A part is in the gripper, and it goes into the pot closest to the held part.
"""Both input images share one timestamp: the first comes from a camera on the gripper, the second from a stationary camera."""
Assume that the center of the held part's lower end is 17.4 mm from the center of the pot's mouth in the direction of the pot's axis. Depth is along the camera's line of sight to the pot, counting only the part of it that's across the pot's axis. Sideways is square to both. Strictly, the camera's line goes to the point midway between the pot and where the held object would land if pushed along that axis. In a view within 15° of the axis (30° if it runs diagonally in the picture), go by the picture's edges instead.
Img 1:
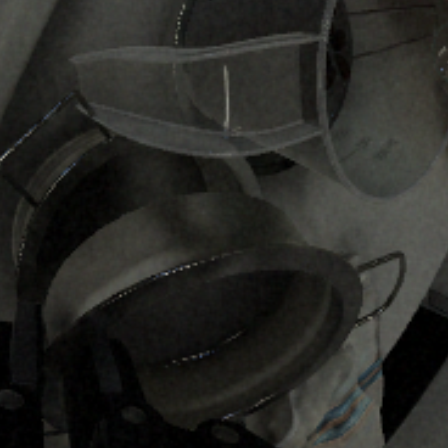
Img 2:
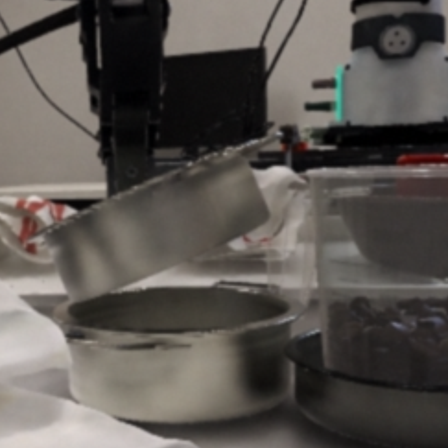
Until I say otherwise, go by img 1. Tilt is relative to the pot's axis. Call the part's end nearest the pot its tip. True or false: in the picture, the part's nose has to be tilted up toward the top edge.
False
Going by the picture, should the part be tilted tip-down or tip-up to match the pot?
tip-down
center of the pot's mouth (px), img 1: (156, 264)
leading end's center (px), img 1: (178, 293)
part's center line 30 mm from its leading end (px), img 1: (208, 372)
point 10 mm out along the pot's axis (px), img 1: (171, 277)
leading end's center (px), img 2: (171, 261)
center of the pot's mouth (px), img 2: (177, 305)
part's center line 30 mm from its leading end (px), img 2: (141, 191)
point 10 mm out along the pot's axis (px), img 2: (177, 280)
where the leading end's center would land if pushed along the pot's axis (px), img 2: (172, 304)
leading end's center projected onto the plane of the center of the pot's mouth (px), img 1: (152, 269)
